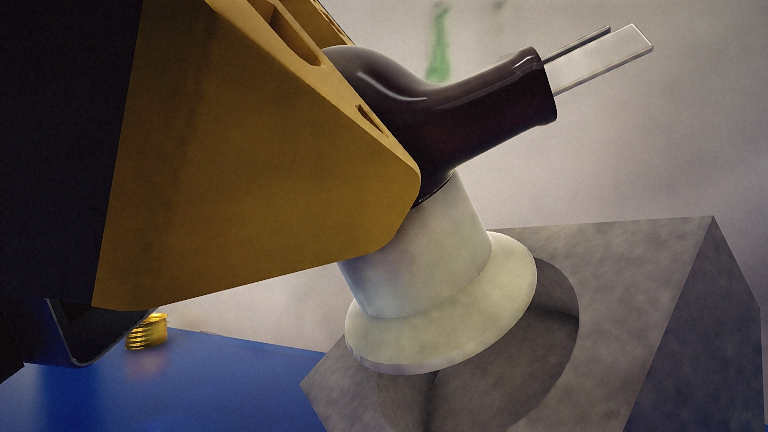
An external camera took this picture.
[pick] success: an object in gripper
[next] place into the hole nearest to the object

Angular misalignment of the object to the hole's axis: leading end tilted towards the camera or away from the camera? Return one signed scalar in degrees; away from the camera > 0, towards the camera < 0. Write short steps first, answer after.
Leading end at [434, 293]
20 mm back along its center line: [400, 226]
If it were straight, that would be at [385, 233]
The difference has a component of 1.8 px towards the camera
At about 1.23 px/mm, that's 1.8 / 1.23 = 1.5 mm
Its rear end leans asin(1.5 / 20) = 4° that way, so its leading end points away from the camera
So: 4
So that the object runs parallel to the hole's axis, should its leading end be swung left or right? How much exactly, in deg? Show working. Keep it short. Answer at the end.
Leading end at [434, 293]
20 mm back along its center line: [400, 226]
If it were straight, that would be at [385, 233]
The difference has a component of 16.2 px right
At about 4.29 px/mm, that's 16.2 / 4.29 = 3.8 mm
Its rear end leans asin(3.8 / 20) = 11° that way, so its leading end points left
So: 11° right
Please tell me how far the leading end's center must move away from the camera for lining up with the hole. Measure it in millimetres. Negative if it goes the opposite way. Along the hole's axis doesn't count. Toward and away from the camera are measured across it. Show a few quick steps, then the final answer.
Leading end at [434, 293], hole at [463, 331]
Gap along the axis ≈ 6.4 mm
Pushed straight in, it lands at [449, 311]
Its miss has a component of 24.7 px away from the camera
Scale that way ≈ 2.53 px/mm
Offset = 24.7 / 2.53 = 9.8 mm
So: -9.8
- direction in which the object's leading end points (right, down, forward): [0.44, 0.85, 0.30]
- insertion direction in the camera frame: [0.61, 0.75, 0.24]
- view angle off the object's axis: 57°
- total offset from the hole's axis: 9.8 mm
